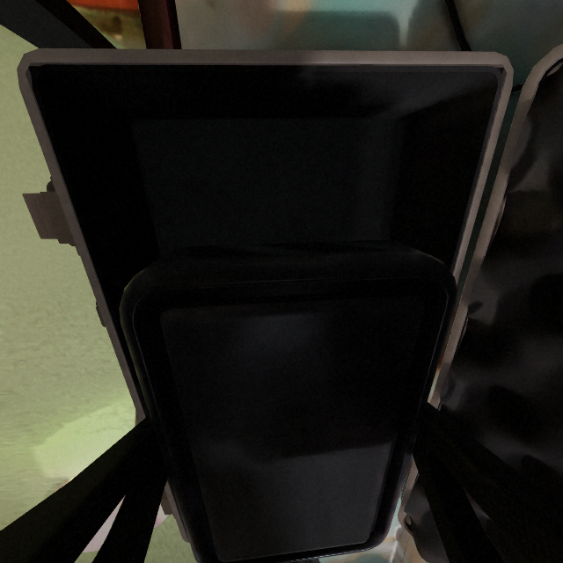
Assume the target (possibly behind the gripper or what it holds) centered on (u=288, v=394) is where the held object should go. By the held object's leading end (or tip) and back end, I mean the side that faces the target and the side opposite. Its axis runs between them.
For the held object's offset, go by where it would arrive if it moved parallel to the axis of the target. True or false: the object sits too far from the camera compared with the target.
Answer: False
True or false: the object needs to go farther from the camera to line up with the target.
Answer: True
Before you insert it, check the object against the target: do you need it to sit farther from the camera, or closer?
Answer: Farther
